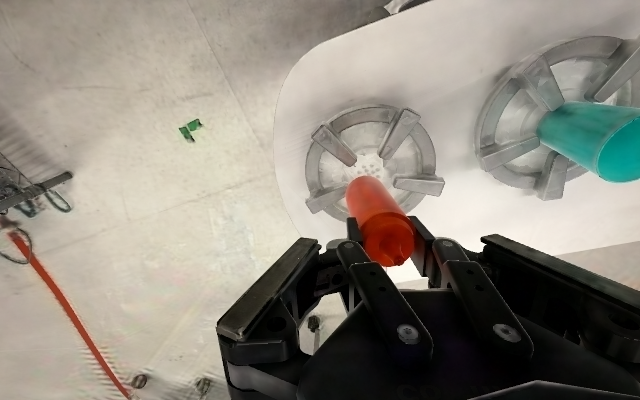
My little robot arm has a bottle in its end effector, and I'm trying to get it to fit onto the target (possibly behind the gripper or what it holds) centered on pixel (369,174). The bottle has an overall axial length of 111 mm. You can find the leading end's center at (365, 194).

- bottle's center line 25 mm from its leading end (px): (369, 203)
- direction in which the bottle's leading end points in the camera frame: [0.02, -0.30, 0.95]
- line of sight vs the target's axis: 26°
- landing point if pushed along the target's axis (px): (361, 177)
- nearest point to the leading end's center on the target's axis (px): (374, 191)
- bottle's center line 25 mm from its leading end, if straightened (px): (368, 209)
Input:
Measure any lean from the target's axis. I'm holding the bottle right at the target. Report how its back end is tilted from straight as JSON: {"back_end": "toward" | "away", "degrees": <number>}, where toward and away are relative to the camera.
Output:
{"back_end": "toward", "degrees": 12}
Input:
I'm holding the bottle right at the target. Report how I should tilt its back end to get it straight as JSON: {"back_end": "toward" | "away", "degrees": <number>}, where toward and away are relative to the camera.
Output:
{"back_end": "away", "degrees": 12}
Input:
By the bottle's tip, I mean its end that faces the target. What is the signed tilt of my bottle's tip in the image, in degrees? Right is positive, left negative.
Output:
-5°
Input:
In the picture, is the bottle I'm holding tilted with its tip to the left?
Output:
Yes
